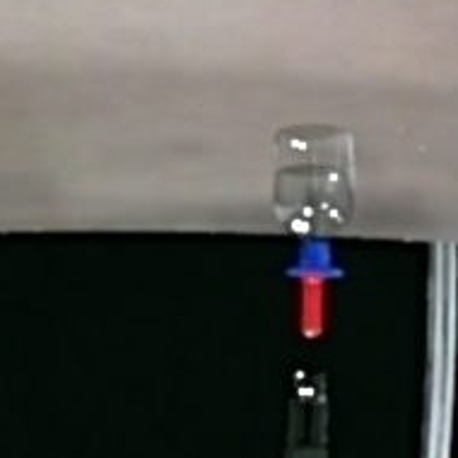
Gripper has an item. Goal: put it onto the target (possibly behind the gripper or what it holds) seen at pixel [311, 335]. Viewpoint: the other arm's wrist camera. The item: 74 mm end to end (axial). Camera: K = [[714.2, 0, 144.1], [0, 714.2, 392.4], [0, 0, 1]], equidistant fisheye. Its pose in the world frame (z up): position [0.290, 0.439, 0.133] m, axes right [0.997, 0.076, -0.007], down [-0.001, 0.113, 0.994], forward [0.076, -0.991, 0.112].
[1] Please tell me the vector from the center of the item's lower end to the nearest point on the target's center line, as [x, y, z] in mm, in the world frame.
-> [1.6, -2.7, 0.0]
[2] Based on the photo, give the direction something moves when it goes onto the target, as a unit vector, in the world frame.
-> [0.00, 0.00, -1.00]
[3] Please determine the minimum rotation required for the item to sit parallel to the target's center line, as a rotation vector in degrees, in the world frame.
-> [0, 0, 0]
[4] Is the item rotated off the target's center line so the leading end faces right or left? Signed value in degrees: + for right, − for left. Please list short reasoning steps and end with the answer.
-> Leading end at (309, 373)
30 mm back along its center line: (308, 416)
If it were straight, that would be at (308, 416)
The difference has a component of 0.2 px left
At about 1.4 px/mm, that's 0.2 / 1.4 = 0.1 mm
Its back end leans asin(0.1 / 30) = 0° that way
=> 0
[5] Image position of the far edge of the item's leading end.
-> (309, 372)
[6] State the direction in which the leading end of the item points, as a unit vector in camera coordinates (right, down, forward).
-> [0.01, -0.99, -0.11]
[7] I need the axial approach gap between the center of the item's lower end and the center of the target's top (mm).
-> 27.2 mm
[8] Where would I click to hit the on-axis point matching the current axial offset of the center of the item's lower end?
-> (310, 373)
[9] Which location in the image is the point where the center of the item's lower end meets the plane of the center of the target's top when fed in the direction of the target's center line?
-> (310, 335)
